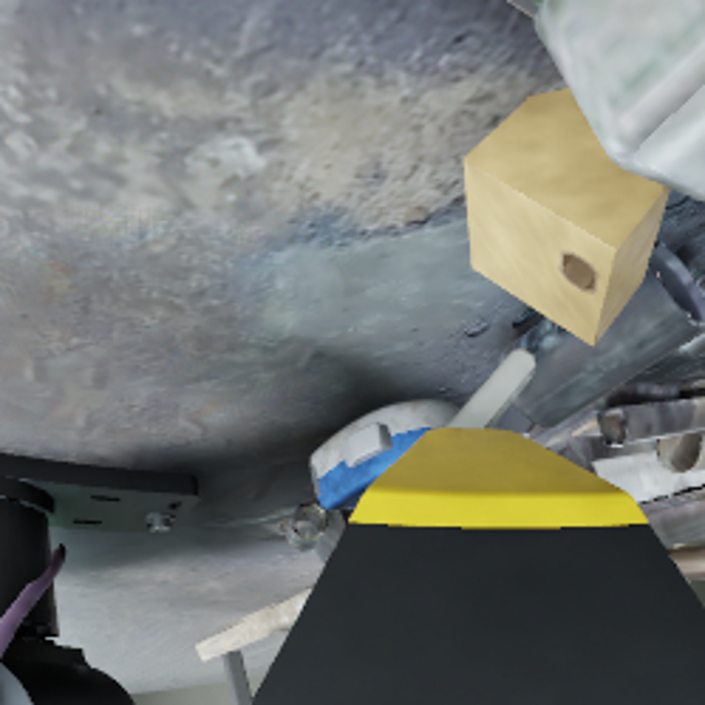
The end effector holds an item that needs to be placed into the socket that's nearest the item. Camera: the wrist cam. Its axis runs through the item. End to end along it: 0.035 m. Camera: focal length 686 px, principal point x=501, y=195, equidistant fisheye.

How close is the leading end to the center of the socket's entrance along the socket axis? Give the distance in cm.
2.5 cm

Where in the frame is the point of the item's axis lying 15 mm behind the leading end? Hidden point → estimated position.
x=484, y=409

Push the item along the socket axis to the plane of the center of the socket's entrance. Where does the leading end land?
x=597, y=272

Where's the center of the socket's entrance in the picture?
x=578, y=272

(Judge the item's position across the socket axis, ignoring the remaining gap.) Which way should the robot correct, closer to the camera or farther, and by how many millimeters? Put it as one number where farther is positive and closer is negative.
+5 mm

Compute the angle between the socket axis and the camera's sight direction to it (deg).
61°

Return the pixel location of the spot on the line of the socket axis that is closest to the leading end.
x=508, y=355

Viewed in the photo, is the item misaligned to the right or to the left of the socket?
Right

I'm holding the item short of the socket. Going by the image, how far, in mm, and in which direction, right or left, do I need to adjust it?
3 mm, left

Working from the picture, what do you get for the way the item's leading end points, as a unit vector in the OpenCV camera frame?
[0.53, -0.46, 0.71]

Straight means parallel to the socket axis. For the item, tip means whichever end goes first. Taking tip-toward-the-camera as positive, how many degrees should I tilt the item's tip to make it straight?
17 degrees

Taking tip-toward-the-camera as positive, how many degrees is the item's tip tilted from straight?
-17 degrees

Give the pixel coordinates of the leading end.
x=526, y=359
